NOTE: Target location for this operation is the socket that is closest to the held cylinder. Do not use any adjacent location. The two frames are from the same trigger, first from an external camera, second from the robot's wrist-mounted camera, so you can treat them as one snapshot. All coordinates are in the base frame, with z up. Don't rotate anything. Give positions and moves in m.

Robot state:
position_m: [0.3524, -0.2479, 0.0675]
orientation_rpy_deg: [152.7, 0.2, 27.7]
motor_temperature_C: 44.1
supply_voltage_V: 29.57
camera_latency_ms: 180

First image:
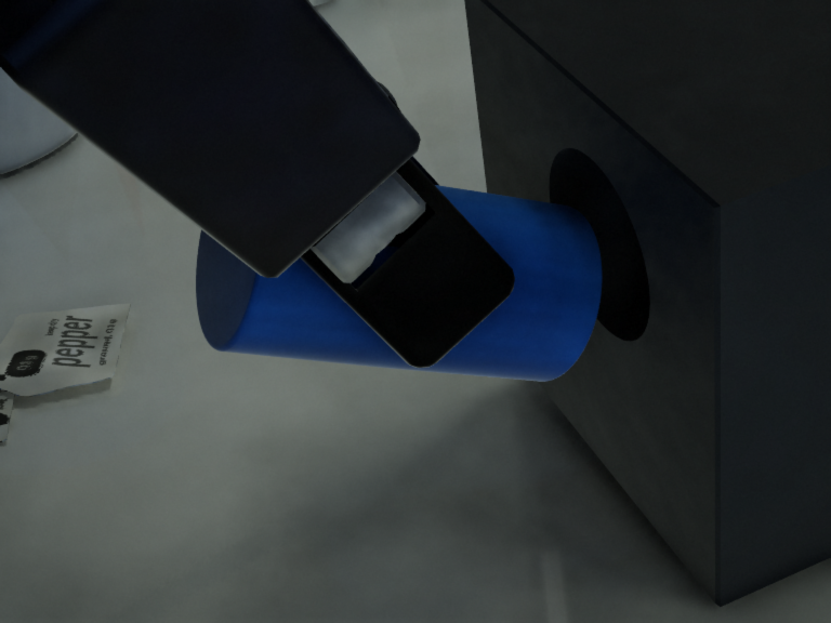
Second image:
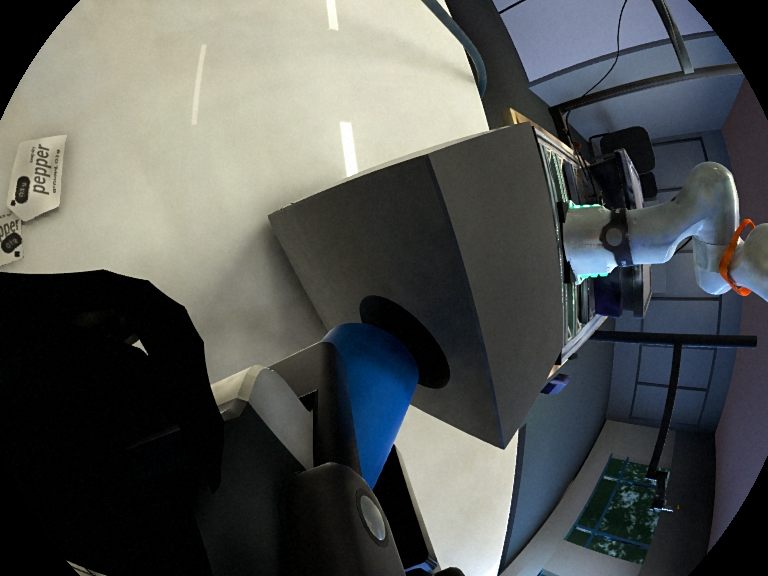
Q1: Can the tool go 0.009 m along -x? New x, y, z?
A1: [0.3434, -0.2479, 0.0675]
